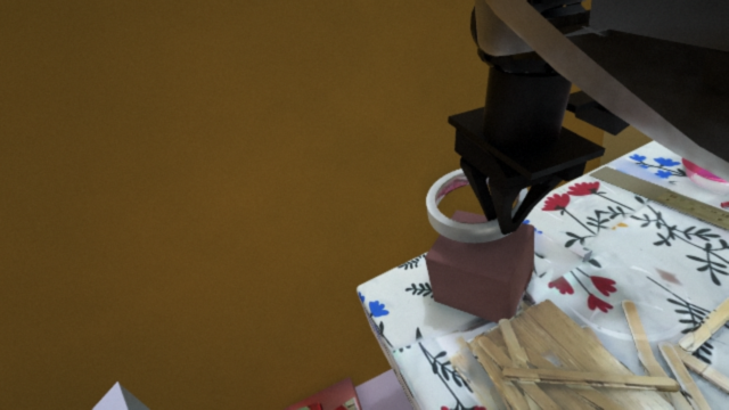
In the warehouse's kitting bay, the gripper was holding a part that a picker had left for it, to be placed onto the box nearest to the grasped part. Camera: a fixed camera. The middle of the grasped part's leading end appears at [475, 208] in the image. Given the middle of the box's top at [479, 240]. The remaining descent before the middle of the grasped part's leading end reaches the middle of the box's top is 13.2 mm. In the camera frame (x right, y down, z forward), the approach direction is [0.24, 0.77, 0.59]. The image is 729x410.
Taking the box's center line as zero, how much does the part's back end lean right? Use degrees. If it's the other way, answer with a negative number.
3

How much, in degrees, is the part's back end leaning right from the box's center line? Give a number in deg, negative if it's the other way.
3

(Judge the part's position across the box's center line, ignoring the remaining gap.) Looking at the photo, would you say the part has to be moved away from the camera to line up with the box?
No

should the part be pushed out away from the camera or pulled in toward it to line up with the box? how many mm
pulled in toward the camera, 34.3 mm

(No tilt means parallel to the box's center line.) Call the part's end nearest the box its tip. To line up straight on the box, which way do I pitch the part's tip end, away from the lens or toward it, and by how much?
Toward the lens, 3°

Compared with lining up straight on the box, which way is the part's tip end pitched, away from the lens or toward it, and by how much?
Away from the lens, 3°
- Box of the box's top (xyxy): [424, 209, 534, 281]
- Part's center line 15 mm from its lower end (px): [475, 197]
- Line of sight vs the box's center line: 46°
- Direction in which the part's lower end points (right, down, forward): [0.20, 0.74, 0.64]
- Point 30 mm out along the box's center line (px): [476, 217]
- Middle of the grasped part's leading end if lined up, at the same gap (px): [478, 230]
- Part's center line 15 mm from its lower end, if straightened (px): [474, 196]
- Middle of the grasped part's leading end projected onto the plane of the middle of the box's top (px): [476, 218]
